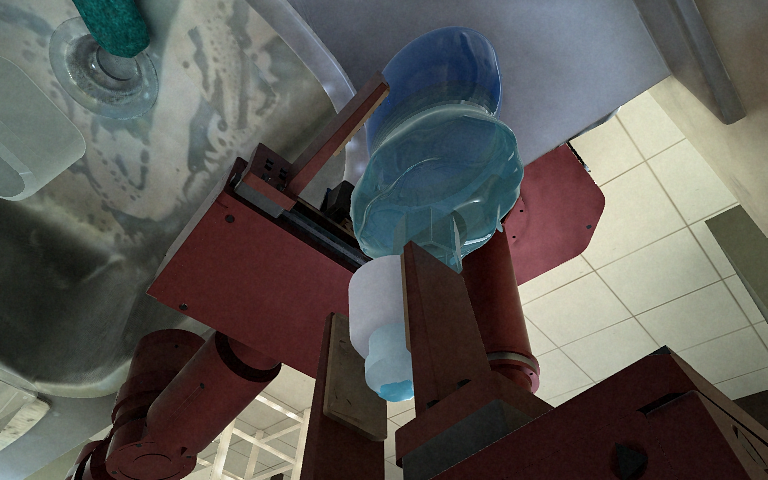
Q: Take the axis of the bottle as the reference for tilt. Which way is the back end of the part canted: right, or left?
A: It's canted right.

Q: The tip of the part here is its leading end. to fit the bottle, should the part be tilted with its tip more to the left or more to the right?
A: right

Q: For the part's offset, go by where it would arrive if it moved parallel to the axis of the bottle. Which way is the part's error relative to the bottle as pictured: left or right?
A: Left

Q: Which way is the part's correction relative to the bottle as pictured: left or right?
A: Right

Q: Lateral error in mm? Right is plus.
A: -12 mm

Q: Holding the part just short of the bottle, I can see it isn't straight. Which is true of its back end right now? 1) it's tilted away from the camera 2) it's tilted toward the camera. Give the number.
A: 2
